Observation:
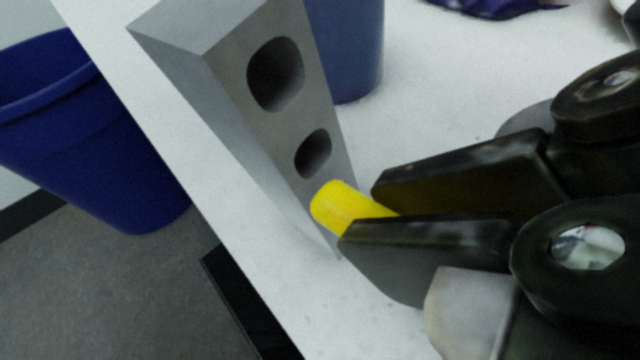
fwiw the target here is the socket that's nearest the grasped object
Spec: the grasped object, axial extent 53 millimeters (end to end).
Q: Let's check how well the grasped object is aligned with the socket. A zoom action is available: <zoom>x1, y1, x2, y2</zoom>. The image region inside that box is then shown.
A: <zoom>190, 60, 400, 270</zoom>
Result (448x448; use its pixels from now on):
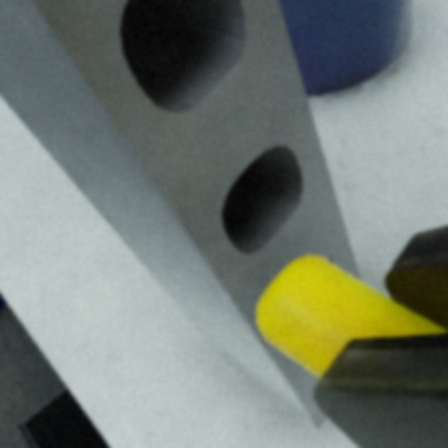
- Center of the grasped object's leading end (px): [278, 289]
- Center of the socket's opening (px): [265, 202]
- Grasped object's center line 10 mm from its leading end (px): [343, 331]
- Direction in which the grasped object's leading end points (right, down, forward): [-0.79, -0.49, 0.36]
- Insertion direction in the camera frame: [-0.75, -0.42, 0.51]
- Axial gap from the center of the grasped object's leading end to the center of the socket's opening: 8 mm
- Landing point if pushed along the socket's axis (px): [233, 262]

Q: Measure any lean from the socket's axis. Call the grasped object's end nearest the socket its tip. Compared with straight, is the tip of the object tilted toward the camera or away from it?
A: The tip is tilted 10° toward the camera.
